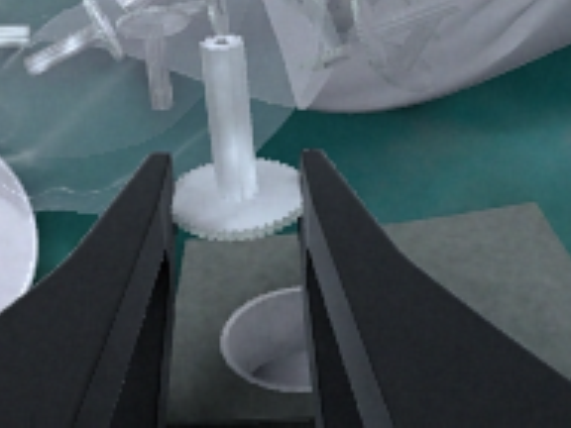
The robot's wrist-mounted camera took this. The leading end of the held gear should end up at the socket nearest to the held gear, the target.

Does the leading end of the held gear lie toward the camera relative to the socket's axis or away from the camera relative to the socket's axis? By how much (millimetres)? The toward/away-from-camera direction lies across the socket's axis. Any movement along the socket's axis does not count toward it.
0.4 mm toward
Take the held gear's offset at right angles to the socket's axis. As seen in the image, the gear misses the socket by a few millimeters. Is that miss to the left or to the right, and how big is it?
To the left, 8.2 mm
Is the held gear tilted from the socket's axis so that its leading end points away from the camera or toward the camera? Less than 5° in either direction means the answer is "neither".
neither
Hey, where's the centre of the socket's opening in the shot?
[303, 335]
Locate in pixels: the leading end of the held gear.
[238, 208]
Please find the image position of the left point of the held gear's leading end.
[169, 212]
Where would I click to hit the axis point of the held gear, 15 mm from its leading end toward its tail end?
[229, 122]
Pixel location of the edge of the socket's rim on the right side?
[378, 325]
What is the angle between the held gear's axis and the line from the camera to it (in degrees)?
56
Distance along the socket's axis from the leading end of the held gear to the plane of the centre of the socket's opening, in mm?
28.2 mm
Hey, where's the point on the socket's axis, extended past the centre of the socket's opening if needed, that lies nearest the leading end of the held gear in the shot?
[293, 201]
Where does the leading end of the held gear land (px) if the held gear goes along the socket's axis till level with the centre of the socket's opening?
[253, 341]
